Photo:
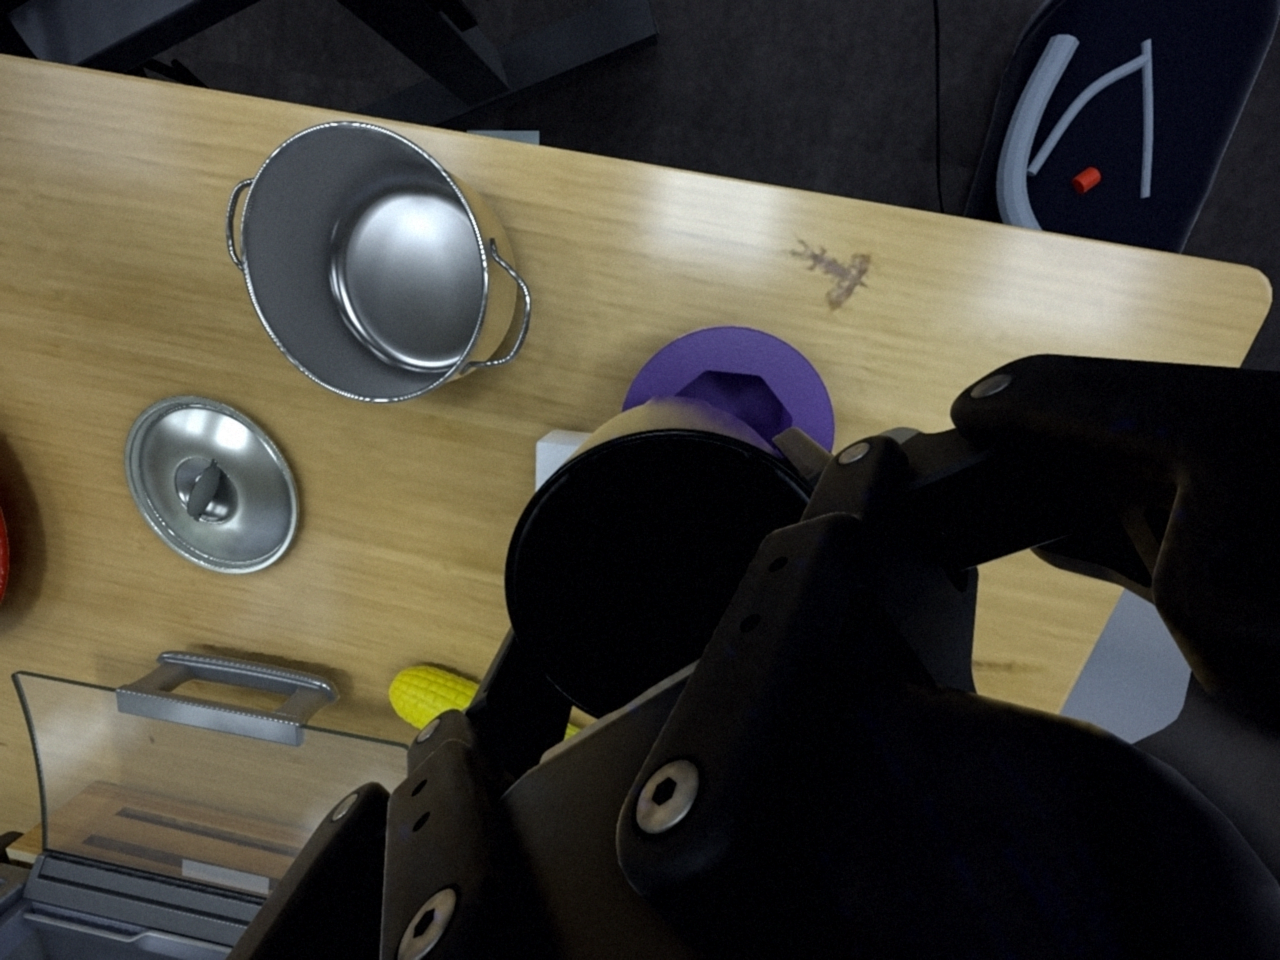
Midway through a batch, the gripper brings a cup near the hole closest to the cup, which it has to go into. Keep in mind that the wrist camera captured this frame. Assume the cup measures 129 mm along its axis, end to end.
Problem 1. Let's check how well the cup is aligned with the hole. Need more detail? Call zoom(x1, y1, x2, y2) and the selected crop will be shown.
zoom(550, 300, 920, 670)
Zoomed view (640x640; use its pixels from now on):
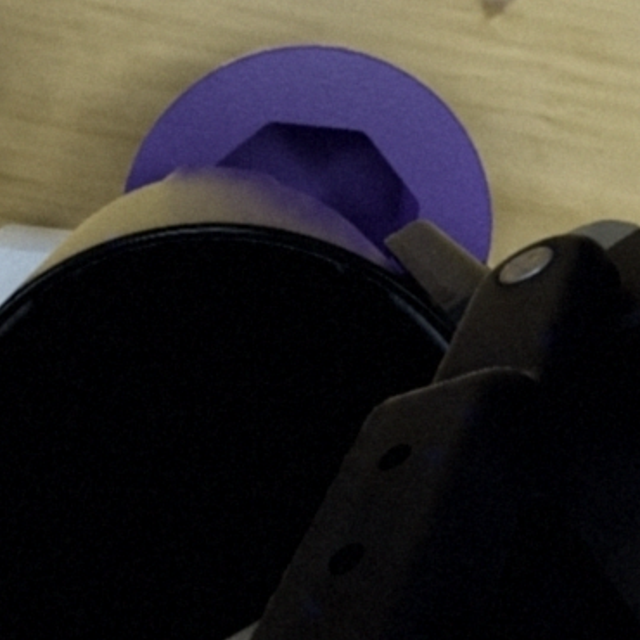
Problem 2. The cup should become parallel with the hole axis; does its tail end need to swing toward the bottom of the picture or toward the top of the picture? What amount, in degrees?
0 deg
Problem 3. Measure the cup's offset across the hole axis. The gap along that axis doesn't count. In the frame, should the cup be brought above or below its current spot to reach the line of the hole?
Above
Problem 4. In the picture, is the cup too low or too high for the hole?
It's too low in the picture.
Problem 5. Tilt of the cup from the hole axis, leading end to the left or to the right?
left
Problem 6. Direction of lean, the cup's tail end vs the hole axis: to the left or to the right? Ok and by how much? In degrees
right, 4 deg
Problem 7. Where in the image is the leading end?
(214, 263)
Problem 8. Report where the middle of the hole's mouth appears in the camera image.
(301, 236)
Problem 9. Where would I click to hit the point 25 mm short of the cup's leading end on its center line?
(214, 290)
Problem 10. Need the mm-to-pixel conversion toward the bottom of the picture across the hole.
3.6
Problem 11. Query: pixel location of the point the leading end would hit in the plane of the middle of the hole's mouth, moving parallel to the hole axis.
(219, 246)
